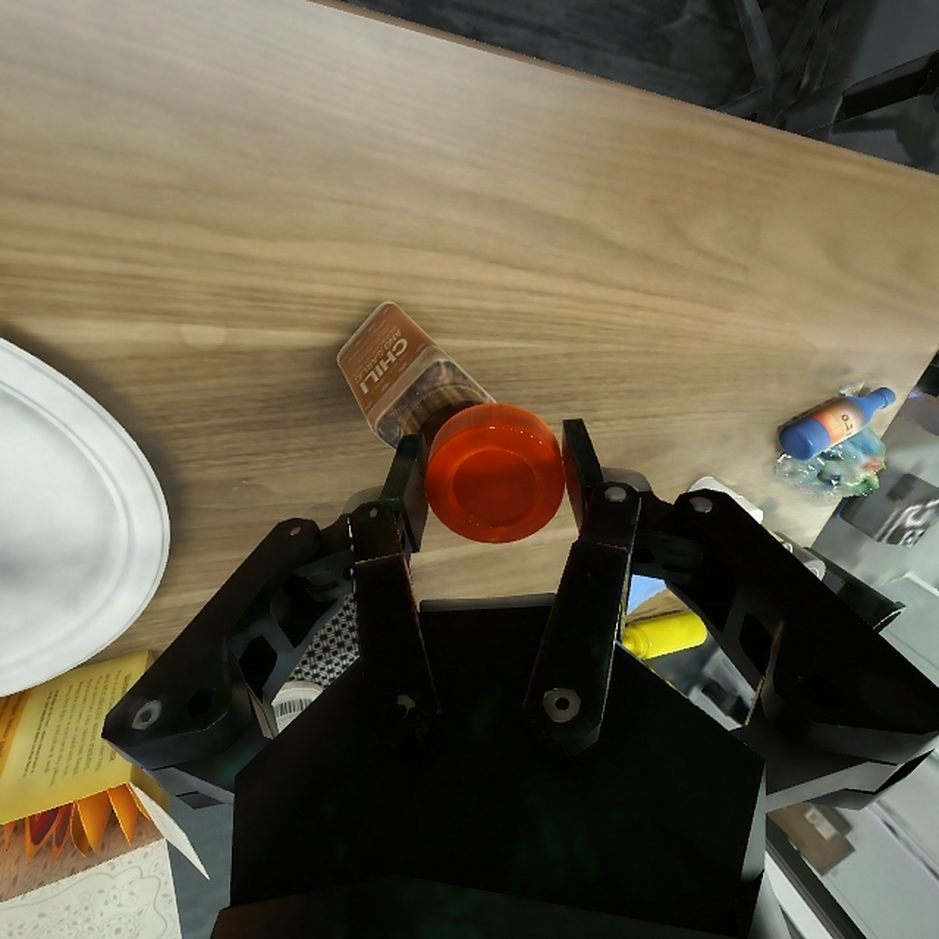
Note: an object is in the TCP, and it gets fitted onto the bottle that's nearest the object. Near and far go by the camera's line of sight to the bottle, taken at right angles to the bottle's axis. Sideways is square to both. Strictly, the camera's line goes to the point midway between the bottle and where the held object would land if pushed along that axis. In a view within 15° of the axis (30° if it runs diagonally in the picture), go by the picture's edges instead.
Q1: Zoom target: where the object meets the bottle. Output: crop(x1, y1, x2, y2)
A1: crop(350, 310, 560, 520)
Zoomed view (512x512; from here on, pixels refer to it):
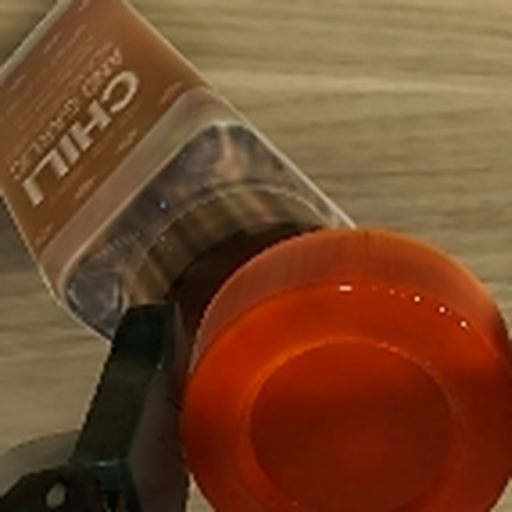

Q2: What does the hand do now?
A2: Tilt the object's tail end 19.6° right and 18.9° to the far side, pivoting on its leading end. Shift the object 5.8 mm left and 1.2 mm to the far side. Then push it straight on.
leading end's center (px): (352, 376)
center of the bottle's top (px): (265, 332)
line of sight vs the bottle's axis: 37.5°
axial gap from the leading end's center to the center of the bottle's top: 21.6 mm
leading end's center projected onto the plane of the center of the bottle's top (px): (291, 304)
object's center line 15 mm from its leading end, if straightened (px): (402, 436)
